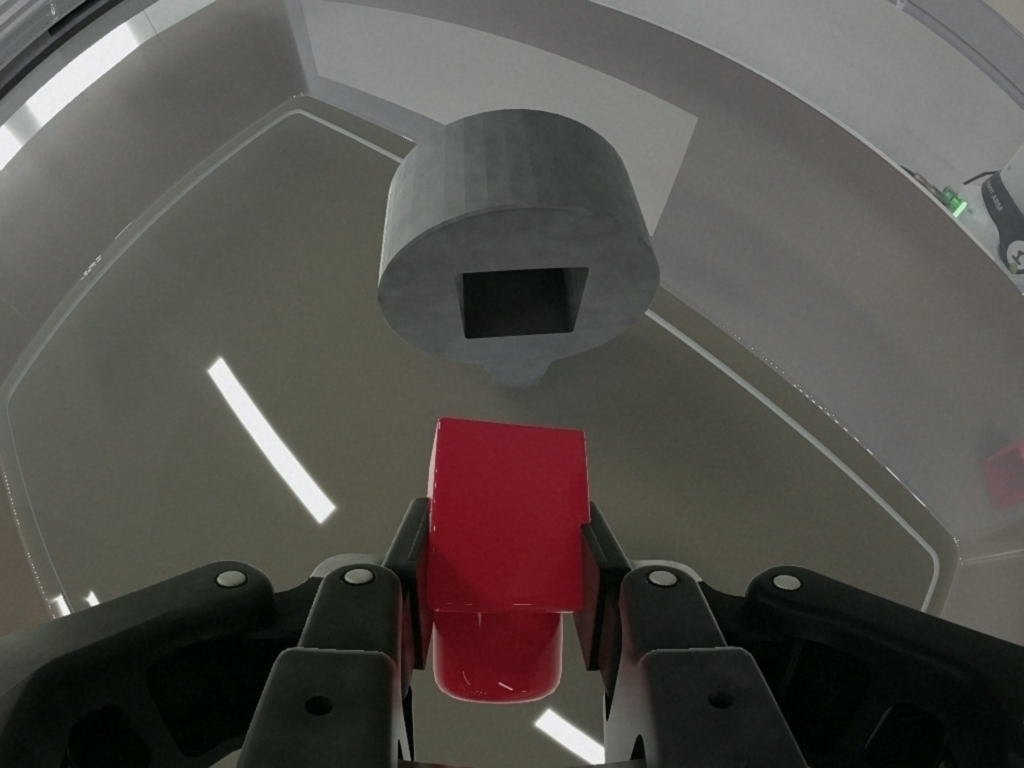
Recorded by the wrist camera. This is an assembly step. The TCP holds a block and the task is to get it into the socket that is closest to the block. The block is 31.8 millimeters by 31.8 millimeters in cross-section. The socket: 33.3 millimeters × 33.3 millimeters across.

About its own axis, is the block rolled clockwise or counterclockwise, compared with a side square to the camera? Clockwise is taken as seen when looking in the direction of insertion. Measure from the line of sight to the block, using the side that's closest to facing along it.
Clockwise
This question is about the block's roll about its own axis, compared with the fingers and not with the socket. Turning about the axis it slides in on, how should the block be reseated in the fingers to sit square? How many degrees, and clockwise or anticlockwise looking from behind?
11 degrees anticlockwise
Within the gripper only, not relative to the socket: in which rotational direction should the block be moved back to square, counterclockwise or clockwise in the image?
Counterclockwise
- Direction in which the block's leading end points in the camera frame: [0.00, -0.87, 0.50]
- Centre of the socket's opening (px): [520, 306]
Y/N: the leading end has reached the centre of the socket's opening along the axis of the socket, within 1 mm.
No
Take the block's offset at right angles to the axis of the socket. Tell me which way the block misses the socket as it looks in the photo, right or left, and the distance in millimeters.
Left, 8.5 millimeters
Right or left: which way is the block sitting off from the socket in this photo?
left
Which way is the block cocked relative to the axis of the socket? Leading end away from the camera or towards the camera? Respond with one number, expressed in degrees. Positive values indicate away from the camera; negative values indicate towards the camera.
7
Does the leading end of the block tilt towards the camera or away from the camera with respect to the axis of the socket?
Away
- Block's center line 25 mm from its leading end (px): [498, 555]
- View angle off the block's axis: 69°
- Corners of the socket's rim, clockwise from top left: [454, 273], [589, 266], [573, 332], [465, 339]
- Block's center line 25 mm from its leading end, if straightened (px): [507, 555]
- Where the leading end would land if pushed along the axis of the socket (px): [490, 308]
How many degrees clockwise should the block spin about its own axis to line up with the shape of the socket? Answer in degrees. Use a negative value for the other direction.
-13
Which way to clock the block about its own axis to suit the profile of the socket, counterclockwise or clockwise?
Counterclockwise
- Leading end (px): [499, 450]
